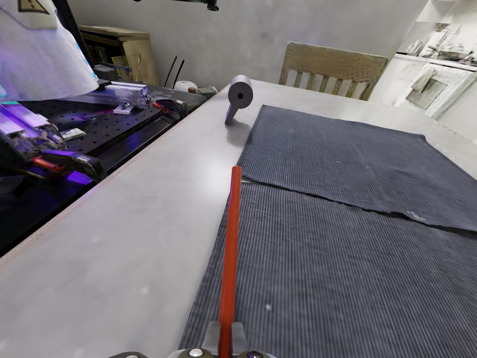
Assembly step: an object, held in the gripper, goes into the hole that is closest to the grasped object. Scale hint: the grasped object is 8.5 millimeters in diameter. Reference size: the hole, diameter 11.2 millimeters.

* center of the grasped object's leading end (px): (236, 168)
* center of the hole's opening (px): (240, 96)
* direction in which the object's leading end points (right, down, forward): [0.05, -0.86, 0.50]
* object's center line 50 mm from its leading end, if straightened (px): (234, 217)
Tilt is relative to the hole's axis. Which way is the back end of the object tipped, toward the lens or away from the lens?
Away from the lens
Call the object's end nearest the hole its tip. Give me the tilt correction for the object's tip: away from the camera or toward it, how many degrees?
Away from the camera, 17°
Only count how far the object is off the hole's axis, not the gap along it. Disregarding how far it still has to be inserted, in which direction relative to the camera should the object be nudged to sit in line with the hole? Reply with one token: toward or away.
away
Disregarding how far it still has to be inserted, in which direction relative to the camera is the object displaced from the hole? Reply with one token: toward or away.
toward
